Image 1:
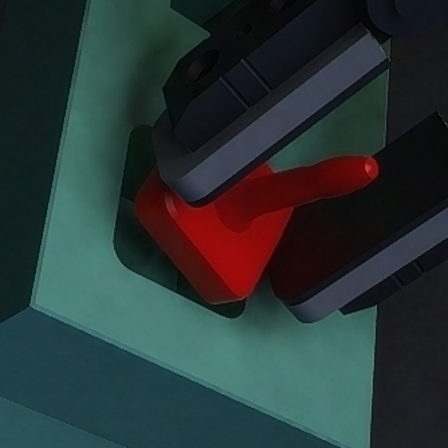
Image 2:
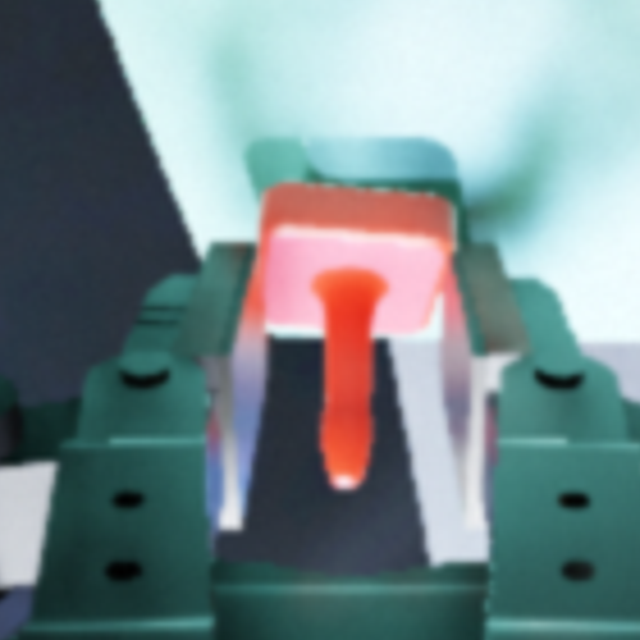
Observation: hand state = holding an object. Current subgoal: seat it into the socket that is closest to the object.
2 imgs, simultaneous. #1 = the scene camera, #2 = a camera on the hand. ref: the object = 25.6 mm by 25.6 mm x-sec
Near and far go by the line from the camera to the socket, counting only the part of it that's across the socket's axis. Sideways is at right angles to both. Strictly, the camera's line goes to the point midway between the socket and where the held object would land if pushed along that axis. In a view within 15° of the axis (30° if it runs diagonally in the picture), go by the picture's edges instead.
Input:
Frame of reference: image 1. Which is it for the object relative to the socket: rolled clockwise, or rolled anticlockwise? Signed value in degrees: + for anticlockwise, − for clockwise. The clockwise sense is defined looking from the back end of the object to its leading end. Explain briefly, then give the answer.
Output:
Across its leading end, its midline runs from (157, 156) to (241, 261)
Matched to the socket, that would run from (149, 175) to (248, 243)
So it's rolled about 19° clockwise
Final answer: -19

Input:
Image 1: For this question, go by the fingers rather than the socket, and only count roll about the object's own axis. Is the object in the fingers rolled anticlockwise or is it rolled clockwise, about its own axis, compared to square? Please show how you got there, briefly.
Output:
Across its leading end, its midline runs from (157, 156) to (241, 261)
Square in the fingers, that would run from (154, 162) to (244, 255)
So it's rolled about 7° clockwise
Final answer: Clockwise
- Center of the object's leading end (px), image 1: (200, 210)
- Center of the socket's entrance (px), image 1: (188, 221)
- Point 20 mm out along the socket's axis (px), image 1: (265, 177)
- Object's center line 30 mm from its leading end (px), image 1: (339, 175)
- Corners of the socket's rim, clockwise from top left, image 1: (132, 115), (257, 187), (243, 326), (109, 260)
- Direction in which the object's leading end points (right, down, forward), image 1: [-0.67, 0.08, 0.74]
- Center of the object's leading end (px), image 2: (350, 238)
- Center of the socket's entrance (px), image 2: (361, 215)
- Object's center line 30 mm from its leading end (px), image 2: (346, 437)
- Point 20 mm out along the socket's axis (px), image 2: (333, 328)
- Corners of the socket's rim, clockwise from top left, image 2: (235, 138), (452, 136), (478, 285), (284, 281)
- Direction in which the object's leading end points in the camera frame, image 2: [0.00, -0.75, 0.66]
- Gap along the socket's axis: 4.4 mm
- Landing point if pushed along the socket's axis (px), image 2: (356, 215)
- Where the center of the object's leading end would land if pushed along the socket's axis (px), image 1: (184, 219)
